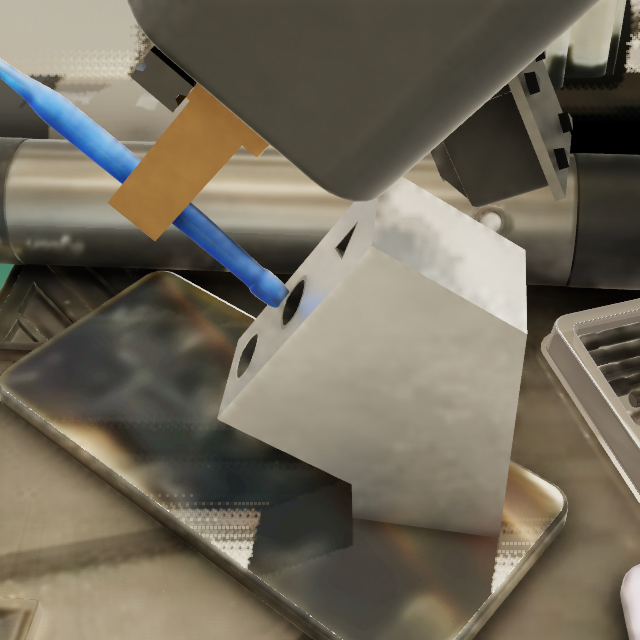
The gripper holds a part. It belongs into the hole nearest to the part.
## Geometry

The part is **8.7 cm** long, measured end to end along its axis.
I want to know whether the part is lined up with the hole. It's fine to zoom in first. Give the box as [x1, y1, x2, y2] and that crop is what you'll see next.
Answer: [140, 210, 320, 390]
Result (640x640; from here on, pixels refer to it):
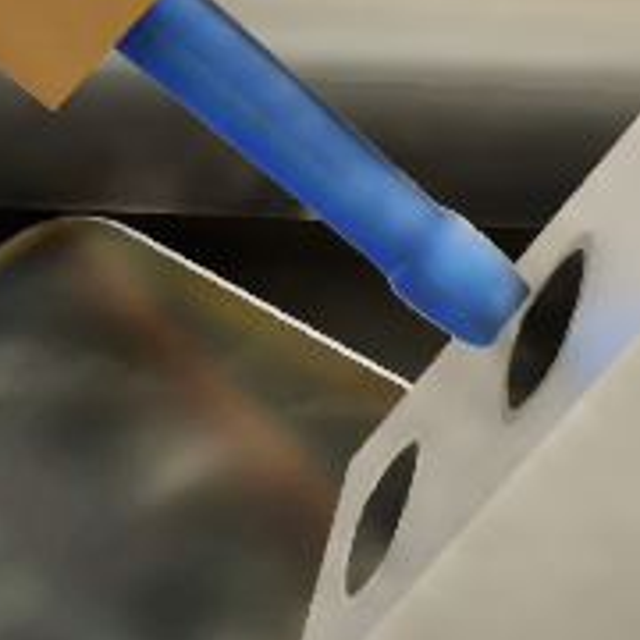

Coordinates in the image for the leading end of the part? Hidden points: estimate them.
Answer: (515, 325)

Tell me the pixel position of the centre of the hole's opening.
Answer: (543, 331)

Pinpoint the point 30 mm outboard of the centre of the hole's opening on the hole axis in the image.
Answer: (141, 117)

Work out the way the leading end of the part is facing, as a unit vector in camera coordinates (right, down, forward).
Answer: [0.74, 0.62, 0.25]

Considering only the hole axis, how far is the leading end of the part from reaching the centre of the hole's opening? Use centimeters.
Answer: 0.2 cm

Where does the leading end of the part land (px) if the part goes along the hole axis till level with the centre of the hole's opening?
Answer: (539, 338)

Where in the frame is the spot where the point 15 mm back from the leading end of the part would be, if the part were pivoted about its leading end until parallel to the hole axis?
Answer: (317, 219)

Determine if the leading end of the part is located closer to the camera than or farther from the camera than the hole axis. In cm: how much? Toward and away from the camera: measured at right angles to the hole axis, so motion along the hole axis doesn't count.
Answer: 0.0 cm

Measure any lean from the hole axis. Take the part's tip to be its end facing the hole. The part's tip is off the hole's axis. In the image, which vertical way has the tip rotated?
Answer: Down

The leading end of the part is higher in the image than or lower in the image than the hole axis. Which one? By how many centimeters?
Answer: 0.0 cm
